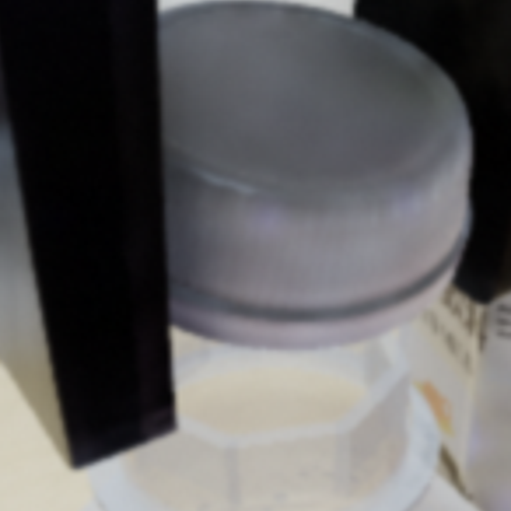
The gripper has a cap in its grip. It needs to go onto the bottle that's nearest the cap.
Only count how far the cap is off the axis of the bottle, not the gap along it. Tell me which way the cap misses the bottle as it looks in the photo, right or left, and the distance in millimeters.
Right, 1.4 millimeters

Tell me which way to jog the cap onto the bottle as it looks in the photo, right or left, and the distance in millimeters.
Left, 1.4 millimeters

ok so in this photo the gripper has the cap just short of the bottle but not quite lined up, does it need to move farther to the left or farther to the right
farther to the left

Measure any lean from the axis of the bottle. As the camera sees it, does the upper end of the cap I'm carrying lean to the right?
Yes

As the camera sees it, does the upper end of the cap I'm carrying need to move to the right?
No

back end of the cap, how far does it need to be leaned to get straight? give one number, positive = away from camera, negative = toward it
+14.0°

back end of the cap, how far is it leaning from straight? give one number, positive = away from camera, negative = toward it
-14.0°
